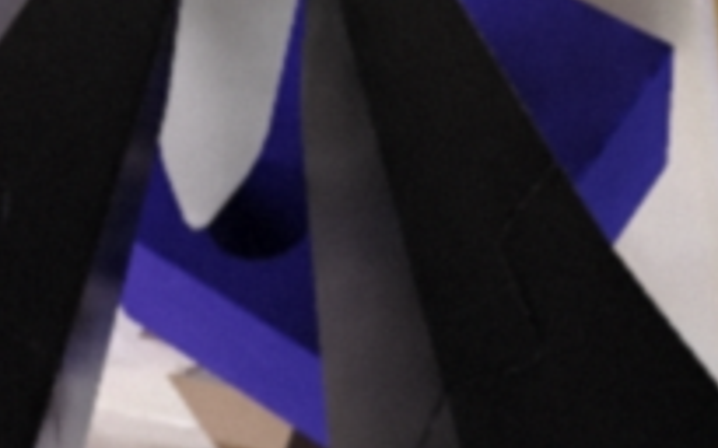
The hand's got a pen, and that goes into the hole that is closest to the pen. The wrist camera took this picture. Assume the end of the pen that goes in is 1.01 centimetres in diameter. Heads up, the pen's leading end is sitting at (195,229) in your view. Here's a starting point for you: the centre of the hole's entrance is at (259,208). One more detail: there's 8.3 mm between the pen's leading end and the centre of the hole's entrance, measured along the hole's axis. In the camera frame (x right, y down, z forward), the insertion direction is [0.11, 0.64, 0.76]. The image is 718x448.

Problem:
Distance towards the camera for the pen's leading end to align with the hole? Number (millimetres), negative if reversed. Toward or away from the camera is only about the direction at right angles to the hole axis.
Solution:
-4.8
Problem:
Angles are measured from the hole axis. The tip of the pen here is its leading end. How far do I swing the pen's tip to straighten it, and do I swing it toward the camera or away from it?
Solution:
5.4°, toward the camera
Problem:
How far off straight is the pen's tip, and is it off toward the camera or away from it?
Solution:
5.4°, away from the camera
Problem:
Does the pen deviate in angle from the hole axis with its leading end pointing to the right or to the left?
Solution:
left
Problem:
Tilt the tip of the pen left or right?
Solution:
Right
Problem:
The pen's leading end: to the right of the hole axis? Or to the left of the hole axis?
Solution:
left
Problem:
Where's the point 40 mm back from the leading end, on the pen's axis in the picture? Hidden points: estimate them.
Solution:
(230,13)
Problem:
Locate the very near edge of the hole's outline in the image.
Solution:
(274,257)
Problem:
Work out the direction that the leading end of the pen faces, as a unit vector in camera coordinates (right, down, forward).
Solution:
[-0.13, 0.62, 0.78]
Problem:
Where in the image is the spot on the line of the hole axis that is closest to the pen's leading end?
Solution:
(248,169)
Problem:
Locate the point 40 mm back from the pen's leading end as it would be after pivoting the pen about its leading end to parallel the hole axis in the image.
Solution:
(119,2)
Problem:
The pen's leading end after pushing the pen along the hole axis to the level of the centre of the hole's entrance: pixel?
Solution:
(208,267)
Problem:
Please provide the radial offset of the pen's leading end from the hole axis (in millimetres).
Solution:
8.4 mm
